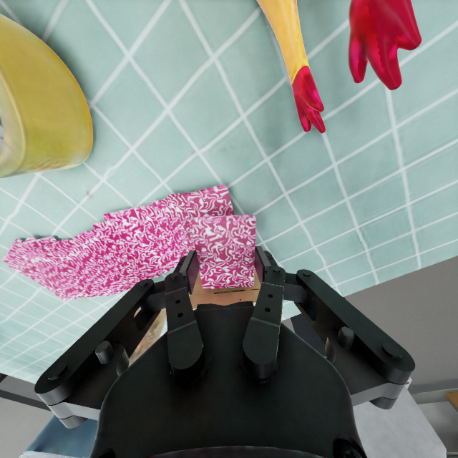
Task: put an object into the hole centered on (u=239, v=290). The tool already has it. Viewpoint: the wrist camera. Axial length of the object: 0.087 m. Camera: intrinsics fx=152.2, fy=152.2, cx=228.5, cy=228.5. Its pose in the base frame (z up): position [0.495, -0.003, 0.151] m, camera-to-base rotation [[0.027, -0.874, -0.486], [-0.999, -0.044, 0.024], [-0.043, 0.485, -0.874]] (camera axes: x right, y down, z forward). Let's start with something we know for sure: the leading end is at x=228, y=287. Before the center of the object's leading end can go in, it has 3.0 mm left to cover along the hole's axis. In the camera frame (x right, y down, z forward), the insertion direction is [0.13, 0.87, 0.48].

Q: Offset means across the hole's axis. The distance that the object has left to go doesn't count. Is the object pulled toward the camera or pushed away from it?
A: pushed
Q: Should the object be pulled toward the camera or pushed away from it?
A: pulled
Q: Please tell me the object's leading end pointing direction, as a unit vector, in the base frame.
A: [-1.00, -0.09, 0.02]
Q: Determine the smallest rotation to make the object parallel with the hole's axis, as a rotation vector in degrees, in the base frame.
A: [0, -1, 4]
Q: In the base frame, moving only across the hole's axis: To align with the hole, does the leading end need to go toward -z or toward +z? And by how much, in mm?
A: 1.9 mm +z
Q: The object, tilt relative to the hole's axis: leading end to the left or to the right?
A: Left
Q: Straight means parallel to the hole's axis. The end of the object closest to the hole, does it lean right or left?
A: It leans left.
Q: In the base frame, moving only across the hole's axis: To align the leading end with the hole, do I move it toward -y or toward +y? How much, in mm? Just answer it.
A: 11.7 mm -y
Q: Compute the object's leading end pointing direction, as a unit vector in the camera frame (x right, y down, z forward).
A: [0.06, 0.88, 0.47]
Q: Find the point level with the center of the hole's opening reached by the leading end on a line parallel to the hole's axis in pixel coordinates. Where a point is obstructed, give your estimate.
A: x=228, y=289
